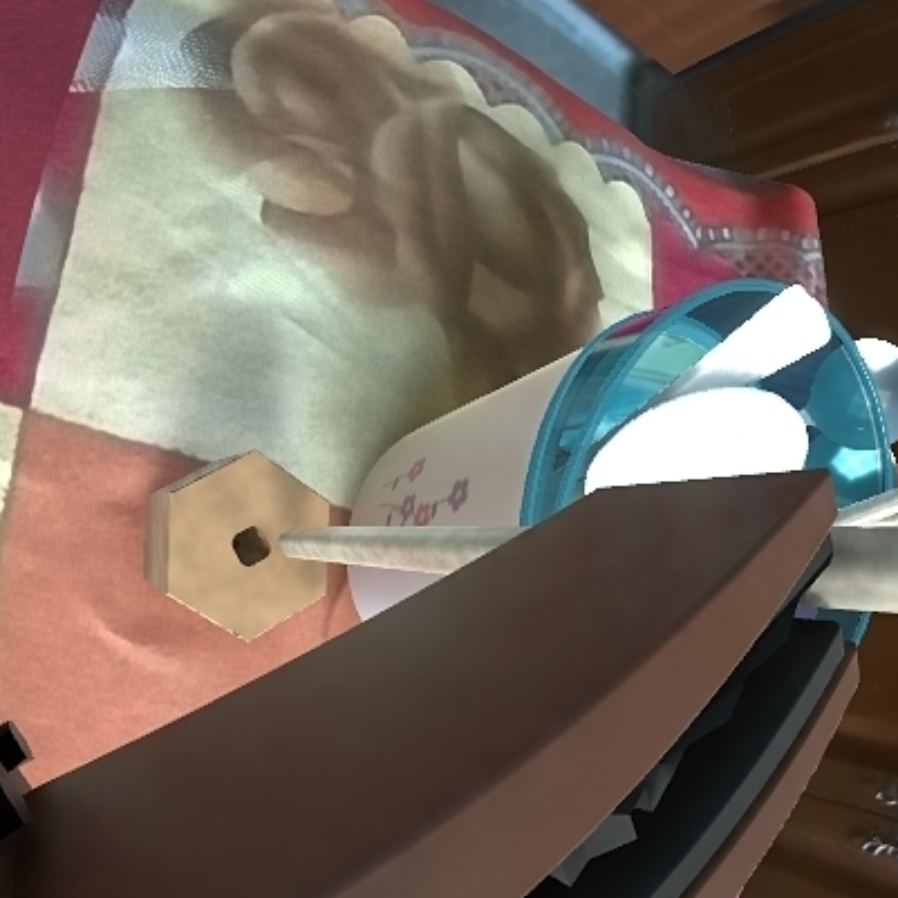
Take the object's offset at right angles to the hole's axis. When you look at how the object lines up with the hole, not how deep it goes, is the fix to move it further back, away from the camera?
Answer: No

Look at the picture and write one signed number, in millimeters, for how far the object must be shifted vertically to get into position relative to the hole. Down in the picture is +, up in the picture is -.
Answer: +2.5 mm

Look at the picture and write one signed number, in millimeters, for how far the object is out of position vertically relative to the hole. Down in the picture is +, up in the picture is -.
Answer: -2.5 mm
